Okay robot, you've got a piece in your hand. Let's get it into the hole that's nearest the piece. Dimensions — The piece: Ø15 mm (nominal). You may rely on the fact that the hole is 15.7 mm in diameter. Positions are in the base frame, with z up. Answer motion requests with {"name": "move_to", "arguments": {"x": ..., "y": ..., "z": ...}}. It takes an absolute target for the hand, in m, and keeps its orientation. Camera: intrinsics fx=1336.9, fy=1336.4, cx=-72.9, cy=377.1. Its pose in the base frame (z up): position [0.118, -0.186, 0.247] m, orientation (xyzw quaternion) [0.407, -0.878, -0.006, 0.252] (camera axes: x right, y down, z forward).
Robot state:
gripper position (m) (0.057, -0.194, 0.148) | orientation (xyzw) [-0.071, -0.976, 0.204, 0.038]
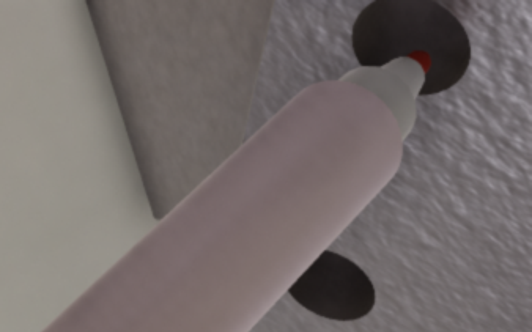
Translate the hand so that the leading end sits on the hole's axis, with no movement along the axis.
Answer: {"name": "move_to", "arguments": {"x": 0.057, "y": -0.193, "z": 0.145}}
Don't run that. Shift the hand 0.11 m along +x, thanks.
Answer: {"name": "move_to", "arguments": {"x": 0.167, "y": -0.194, "z": 0.148}}
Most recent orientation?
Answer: [-0.071, -0.976, 0.204, 0.038]
